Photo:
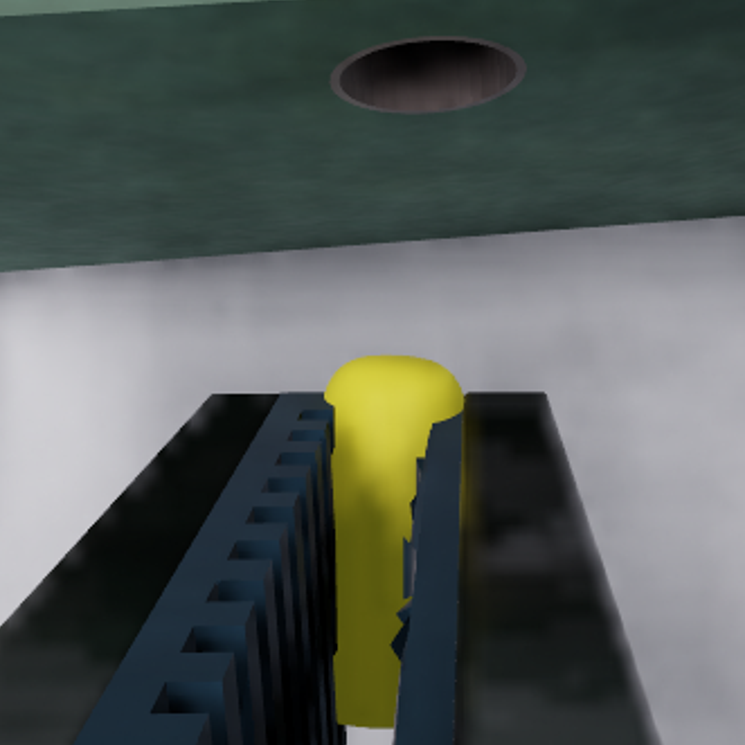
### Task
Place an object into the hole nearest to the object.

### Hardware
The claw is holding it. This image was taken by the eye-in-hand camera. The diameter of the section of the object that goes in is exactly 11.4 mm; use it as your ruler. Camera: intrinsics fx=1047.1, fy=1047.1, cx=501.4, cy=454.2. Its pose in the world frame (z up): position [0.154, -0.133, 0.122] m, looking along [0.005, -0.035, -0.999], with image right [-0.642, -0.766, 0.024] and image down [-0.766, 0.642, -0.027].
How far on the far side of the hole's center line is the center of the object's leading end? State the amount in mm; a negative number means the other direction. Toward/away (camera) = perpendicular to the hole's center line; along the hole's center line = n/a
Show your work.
Leading end at (396, 356), hole at (428, 78)
Gap along the axis ≈ 19.1 mm
Pushed straight in, it lands at (371, 79)
Its miss has a component of 2.8 px toward the camera
Scale that way ≈ 5.66 px/mm
Offset = 2.8 / 5.66 = 0.5 mm
So: -0.5
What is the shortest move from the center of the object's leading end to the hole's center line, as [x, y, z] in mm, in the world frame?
[-2.2, -3.2, -0.6]
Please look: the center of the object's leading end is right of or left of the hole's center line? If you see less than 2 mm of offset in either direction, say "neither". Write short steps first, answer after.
Leading end at (396, 356), hole at (428, 78)
Gap along the axis ≈ 19.1 mm
Pushed straight in, it lands at (371, 79)
Its miss has a component of 56.9 px left
Scale that way ≈ 14.57 px/mm
Offset = 56.9 / 14.57 = 3.9 mm
So: left
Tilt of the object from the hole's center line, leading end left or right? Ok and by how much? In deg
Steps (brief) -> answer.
Leading end at (396, 356)
20 mm back along its center line: (385, 636)
If it were straight, that would be at (422, 650)
The difference has a component of 38.3 px left
At about 14.47 px/mm, that's 38.3 / 14.47 = 2.6 mm
Its rear end leans asin(2.6 / 20) = 7° that way, so its leading end points right
So: right, 7 deg
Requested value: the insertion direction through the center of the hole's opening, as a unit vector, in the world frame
[0.82, -0.57, 0.00]
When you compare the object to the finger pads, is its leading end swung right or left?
right
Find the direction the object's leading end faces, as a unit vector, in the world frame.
[0.72, -0.67, 0.20]
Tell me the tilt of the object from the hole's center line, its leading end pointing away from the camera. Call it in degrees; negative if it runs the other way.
-12
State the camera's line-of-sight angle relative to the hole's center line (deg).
69 deg
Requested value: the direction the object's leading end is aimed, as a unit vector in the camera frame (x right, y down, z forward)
[0.06, -0.98, -0.18]
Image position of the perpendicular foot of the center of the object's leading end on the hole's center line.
(453, 352)
